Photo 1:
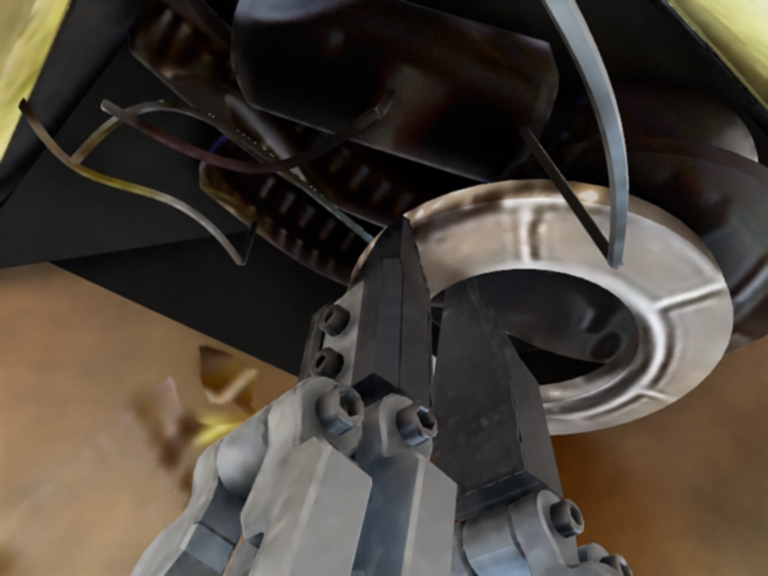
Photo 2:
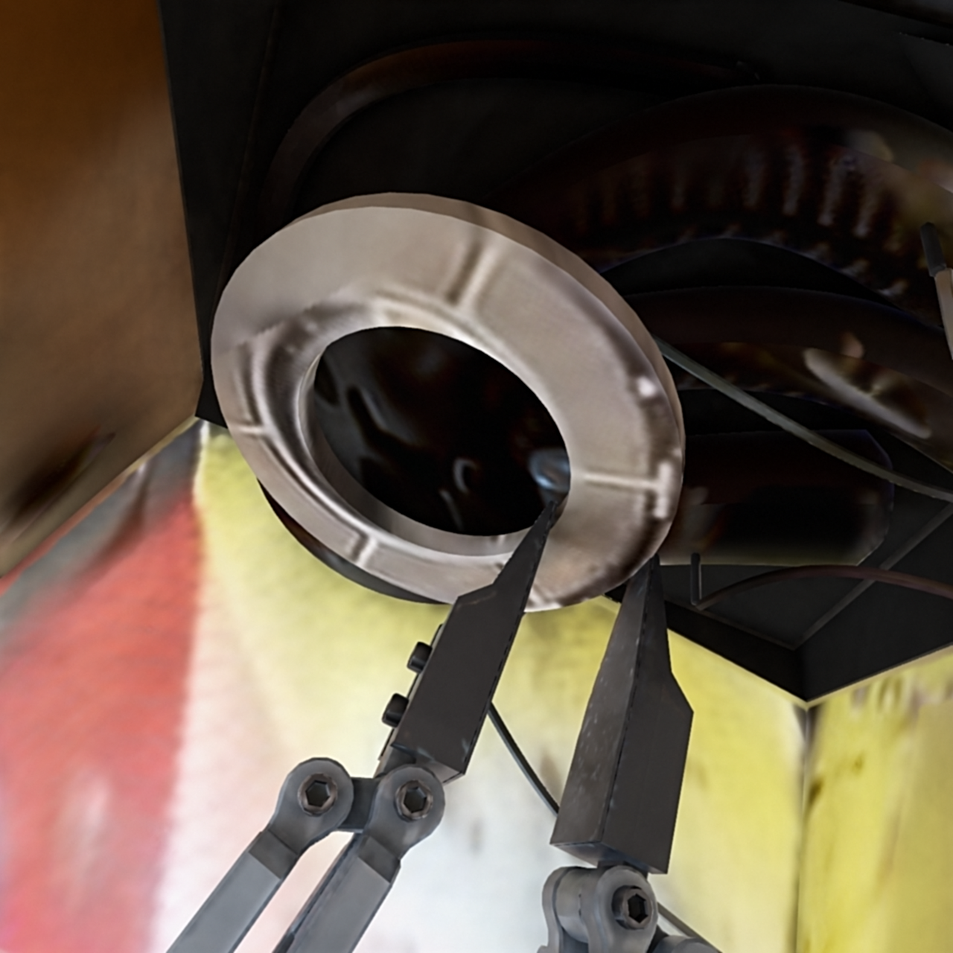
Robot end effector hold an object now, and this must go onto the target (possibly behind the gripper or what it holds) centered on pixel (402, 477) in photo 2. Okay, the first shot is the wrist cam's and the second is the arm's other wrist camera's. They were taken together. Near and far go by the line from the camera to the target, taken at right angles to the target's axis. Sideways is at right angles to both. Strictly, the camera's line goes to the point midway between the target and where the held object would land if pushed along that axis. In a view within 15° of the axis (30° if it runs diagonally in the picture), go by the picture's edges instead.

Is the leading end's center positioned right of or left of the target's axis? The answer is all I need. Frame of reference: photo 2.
right

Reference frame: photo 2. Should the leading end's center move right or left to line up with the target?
left

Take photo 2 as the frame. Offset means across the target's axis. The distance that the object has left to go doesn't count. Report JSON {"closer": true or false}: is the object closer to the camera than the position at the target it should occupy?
{"closer": true}

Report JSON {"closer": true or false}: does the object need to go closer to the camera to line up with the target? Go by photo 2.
{"closer": false}

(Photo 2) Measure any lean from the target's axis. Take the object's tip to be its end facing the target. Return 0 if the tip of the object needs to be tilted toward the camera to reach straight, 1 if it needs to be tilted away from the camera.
1

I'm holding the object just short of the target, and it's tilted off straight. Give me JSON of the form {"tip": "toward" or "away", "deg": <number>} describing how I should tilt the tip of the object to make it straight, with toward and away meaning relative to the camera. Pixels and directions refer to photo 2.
{"tip": "away", "deg": 11}
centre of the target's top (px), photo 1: [612, 281]
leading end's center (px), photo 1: [519, 327]
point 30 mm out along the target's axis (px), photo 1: [607, 376]
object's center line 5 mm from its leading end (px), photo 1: [520, 341]
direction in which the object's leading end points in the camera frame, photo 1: [0.15, -0.72, 0.67]
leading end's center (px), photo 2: [439, 438]
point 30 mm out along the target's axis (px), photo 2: [356, 549]
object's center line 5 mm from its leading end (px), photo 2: [431, 452]
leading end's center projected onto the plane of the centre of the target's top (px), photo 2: [454, 412]
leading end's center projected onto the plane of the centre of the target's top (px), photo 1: [525, 293]
